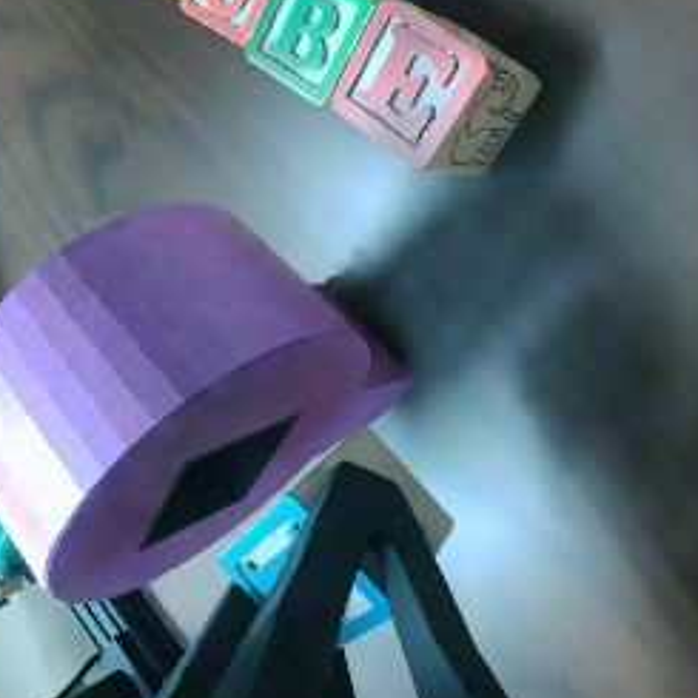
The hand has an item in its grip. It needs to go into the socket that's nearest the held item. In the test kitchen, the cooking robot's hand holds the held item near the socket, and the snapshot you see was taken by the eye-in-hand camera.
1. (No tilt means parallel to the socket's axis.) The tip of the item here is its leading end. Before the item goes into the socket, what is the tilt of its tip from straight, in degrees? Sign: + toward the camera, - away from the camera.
+12.3°

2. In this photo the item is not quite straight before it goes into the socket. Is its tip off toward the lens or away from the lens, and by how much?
Toward the lens, 12.3°

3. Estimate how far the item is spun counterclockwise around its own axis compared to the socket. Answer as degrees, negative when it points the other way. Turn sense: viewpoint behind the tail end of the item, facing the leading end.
-1.2

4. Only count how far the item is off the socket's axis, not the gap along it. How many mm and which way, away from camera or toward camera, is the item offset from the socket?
5.5 mm toward the camera.

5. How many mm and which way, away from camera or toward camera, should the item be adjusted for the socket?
5.5 mm away from the camera.
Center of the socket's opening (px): (218, 483)
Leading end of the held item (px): (289, 490)
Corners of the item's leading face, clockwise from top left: (213, 560), (287, 491), (363, 421), (290, 490)
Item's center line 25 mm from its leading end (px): (370, 579)
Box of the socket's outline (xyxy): [144, 417, 295, 546]

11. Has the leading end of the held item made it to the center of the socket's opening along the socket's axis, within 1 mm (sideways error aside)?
No
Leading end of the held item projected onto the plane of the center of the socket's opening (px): (251, 446)
